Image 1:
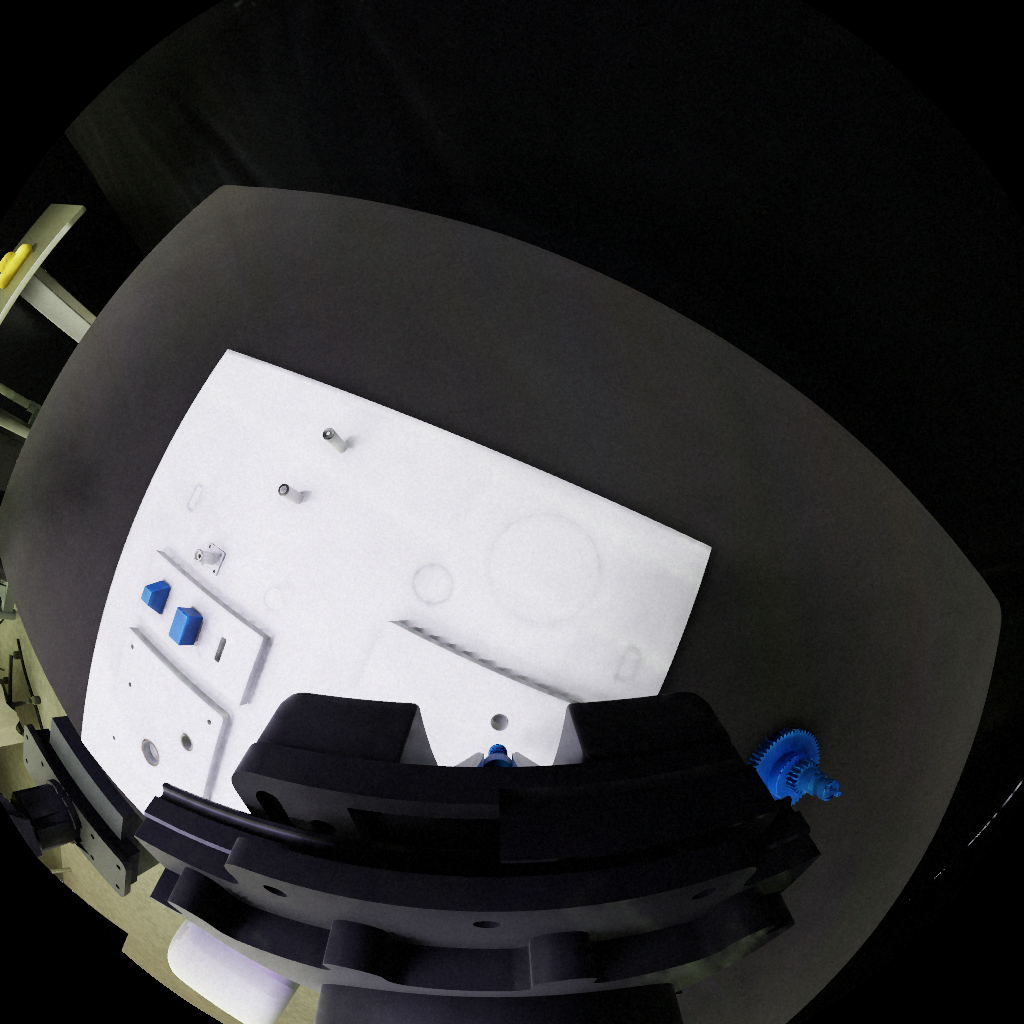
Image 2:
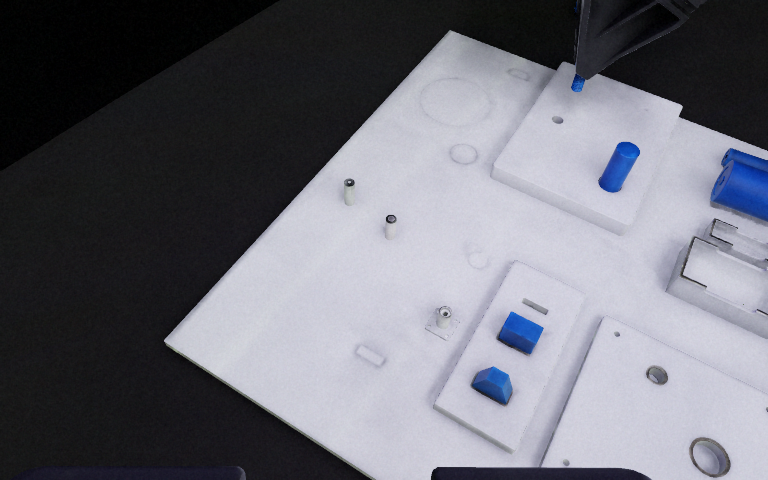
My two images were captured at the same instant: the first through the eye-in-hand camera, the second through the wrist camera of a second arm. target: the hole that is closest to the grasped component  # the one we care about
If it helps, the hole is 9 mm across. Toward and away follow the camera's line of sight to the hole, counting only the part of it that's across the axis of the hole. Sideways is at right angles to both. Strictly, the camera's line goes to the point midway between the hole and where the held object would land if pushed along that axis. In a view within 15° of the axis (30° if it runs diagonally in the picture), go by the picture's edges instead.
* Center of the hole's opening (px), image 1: (499, 722)
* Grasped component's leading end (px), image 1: (497, 752)
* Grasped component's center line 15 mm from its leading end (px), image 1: (497, 763)
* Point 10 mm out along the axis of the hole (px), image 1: (499, 727)
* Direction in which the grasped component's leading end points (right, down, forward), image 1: [-0.03, 0.27, 0.96]
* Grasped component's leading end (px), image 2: (576, 89)
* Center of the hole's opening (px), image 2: (557, 119)
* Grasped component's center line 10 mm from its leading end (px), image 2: (579, 78)
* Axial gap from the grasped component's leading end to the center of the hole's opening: 31.7 mm
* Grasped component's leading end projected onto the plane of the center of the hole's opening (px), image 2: (564, 120)
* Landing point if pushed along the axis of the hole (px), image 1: (499, 731)
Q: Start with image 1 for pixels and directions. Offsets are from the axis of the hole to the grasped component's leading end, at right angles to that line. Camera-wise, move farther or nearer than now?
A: Nearer
